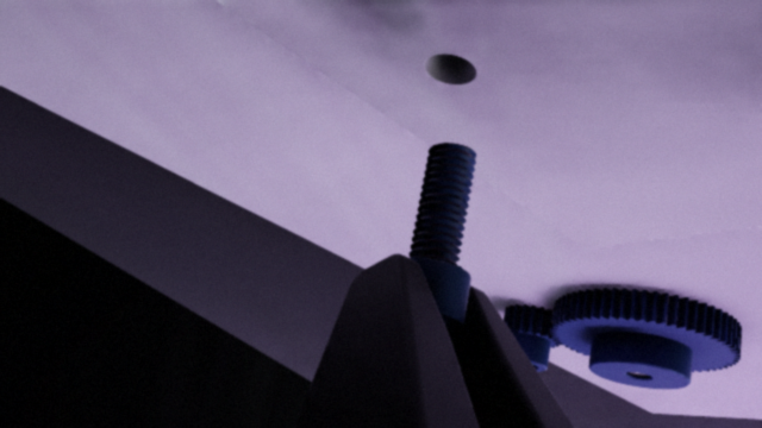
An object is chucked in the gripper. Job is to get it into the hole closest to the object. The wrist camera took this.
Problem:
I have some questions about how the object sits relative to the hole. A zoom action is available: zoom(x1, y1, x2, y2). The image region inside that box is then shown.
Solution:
zoom(310, 10, 630, 330)
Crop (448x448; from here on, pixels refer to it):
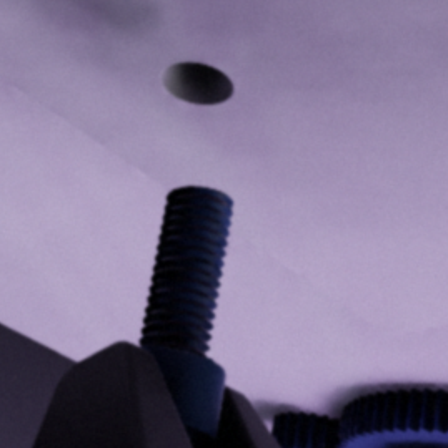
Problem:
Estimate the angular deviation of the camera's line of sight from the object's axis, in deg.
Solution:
66.7
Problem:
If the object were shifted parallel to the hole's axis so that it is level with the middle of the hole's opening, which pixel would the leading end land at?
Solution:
(224, 88)
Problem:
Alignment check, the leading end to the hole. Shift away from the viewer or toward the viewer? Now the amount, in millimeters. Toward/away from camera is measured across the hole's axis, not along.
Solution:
0.4 mm away
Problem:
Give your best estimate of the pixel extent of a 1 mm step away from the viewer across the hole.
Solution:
4.5
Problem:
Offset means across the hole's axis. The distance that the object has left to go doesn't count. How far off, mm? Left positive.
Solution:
-3.4 mm
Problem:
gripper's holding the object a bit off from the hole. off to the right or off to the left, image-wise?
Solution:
to the right
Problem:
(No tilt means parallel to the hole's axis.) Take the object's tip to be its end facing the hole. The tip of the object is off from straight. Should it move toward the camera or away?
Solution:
away
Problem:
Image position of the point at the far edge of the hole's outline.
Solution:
(192, 103)
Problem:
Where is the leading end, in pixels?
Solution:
(200, 200)
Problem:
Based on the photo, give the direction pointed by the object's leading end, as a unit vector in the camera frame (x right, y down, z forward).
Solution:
[0.19, -0.93, 0.31]
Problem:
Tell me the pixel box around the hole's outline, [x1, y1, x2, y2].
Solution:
[161, 63, 232, 105]
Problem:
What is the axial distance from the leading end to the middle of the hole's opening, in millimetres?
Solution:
15.5
